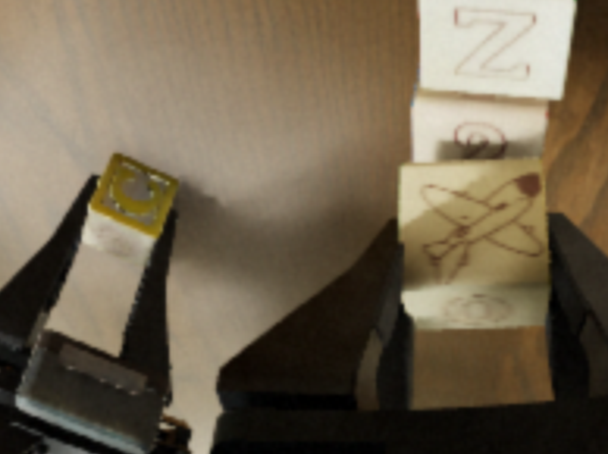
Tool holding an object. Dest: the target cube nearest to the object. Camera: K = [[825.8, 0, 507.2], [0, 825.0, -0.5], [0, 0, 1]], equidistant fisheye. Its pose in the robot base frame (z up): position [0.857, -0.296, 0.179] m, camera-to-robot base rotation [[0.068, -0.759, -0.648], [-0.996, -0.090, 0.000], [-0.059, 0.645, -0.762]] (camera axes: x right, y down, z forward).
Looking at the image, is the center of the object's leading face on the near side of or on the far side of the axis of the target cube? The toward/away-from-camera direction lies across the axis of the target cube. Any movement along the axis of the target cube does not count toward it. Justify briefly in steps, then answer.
Leading end at (473, 187), target cube at (477, 153)
Gap along the axis ≈ 5.2 mm
Pushed straight on, it lands at (475, 170)
Its miss has a component of 16.5 px to the far side
Scale that way ≈ 2.66 px/mm
Offset = 16.5 / 2.66 = 6.2 mm
Final answer: Far side
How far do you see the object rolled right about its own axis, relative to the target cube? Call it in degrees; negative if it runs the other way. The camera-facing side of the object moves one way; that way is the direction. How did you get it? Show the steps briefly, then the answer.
Across its leading end, its midline runs from (407, 189) to (539, 185)
Matched to the target cube, that would run from (407, 187) to (539, 187)
So it's rolled about 4° left
Final answer: -4
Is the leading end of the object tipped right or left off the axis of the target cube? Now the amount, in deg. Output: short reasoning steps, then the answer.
Leading end at (473, 187)
20 mm back along its center line: (475, 268)
If it were straight, that would be at (465, 261)
The difference has a component of 10.8 px right
At about 4.63 px/mm, that's 10.8 / 4.63 = 2.3 mm
Its rear end leans asin(2.3 / 20) = 7° that way, so its leading end points left
Final answer: Left, 7°
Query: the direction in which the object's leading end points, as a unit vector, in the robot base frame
[0.17, 0.11, -0.98]
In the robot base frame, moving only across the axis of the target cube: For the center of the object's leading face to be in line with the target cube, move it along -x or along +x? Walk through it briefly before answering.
Move right ≈ 0.0 mm, along [-0.03, -1.00, 0.00]
Move to the far side ≈ -6.2 mm, along [-1.00, 0.03, 0.00]
x: 0.0 × -0.03 + -6.2 × -1.0 = 6.2 mm
Final answer: +x
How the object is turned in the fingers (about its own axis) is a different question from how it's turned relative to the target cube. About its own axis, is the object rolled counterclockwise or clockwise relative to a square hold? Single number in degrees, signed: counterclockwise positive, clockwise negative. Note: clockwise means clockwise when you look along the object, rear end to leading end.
1
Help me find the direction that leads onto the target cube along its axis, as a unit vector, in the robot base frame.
[0.00, 0.00, -1.00]
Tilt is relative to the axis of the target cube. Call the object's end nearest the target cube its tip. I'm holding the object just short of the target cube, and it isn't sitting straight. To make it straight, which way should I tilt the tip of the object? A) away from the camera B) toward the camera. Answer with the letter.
A
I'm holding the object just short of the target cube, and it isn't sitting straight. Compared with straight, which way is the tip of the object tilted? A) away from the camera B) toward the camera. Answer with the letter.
B
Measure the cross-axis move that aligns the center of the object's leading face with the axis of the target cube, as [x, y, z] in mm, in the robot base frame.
[6.2, -0.1, 0.0]
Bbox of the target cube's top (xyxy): [410, 105, 549, 196]
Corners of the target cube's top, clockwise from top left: (410, 105), (549, 117), (537, 196), (412, 184)
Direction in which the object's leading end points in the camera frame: [-0.04, -0.77, 0.64]
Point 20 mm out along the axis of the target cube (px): (469, 225)
